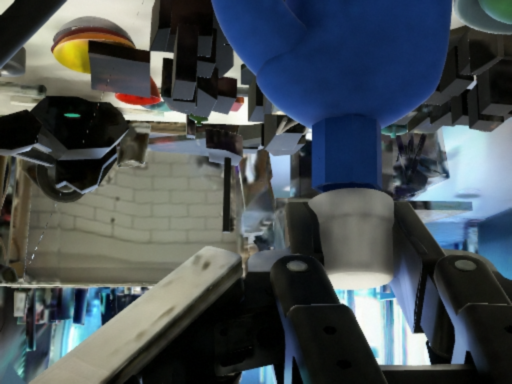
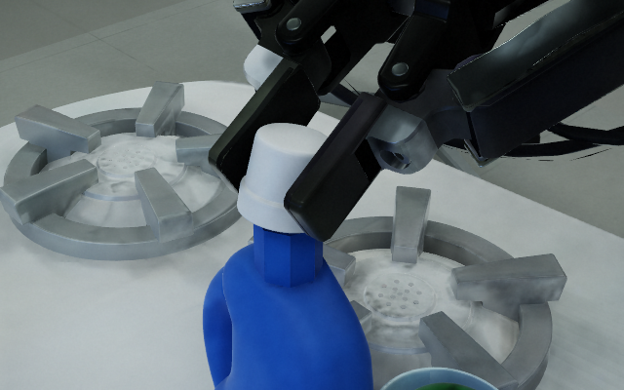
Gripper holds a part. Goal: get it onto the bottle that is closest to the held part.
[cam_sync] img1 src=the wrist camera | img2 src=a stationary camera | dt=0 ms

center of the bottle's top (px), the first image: (346, 188)
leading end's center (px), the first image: (349, 205)
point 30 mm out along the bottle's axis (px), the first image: (347, 294)
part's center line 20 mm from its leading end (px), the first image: (353, 270)
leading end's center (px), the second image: (281, 212)
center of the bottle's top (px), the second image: (288, 214)
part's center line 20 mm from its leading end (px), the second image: (293, 146)
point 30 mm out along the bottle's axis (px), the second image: (288, 124)
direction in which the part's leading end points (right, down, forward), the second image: [-0.18, 0.89, 0.42]
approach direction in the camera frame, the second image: [-0.01, 0.82, 0.57]
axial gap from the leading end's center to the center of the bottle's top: 4.1 mm
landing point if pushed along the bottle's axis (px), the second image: (281, 223)
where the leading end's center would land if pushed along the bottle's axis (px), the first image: (349, 191)

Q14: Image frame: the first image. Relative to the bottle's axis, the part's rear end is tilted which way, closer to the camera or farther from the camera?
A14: closer

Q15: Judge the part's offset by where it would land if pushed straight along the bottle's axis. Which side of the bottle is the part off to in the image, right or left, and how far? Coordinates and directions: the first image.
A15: Right, 0.7 mm

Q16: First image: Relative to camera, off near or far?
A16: Far

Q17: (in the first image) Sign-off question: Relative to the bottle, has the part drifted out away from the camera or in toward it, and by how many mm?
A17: Out away from the camera, 4.7 mm

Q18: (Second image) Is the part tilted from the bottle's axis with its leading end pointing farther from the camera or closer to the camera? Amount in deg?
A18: closer, 9 degrees

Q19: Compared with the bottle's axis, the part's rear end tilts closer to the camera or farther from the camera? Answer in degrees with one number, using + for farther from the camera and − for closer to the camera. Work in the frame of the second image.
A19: +9
